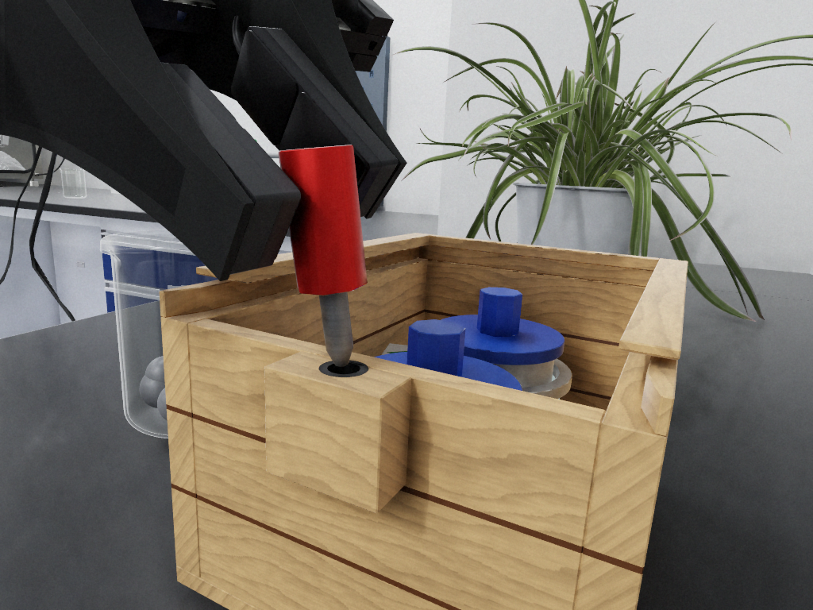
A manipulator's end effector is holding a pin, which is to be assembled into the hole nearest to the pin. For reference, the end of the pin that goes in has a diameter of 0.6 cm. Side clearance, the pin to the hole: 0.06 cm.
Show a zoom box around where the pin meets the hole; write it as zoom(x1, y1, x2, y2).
zoom(270, 240, 440, 410)
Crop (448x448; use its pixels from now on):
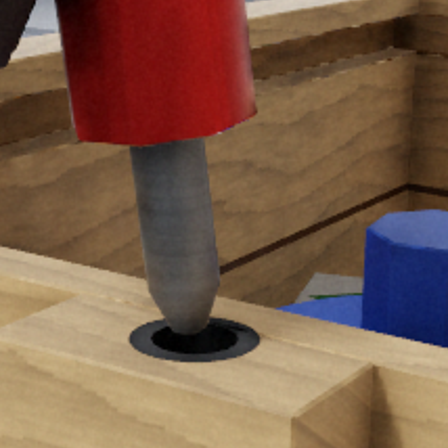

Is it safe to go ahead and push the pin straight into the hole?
Not yet. Tilt the pin's tail end 8° right and 2° away from the camera, pivoting on its lower end. Then guide it straight in.

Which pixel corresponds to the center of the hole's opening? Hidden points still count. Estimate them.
(194, 338)

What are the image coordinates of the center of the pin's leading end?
(189, 329)

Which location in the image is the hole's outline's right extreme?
(238, 338)

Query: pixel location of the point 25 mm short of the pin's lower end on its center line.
(153, 35)

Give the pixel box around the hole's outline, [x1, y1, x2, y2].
[151, 323, 238, 354]

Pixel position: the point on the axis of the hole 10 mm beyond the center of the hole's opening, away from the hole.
(197, 223)

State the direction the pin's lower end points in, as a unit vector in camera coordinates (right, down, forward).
[0.08, 0.95, 0.29]

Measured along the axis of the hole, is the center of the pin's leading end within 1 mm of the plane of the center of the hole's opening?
Yes

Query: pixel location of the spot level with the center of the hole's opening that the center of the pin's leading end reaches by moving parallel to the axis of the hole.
(189, 339)

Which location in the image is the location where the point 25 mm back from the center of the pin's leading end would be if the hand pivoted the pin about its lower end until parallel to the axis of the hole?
(195, 32)

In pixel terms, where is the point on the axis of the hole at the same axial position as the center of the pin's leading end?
(195, 327)
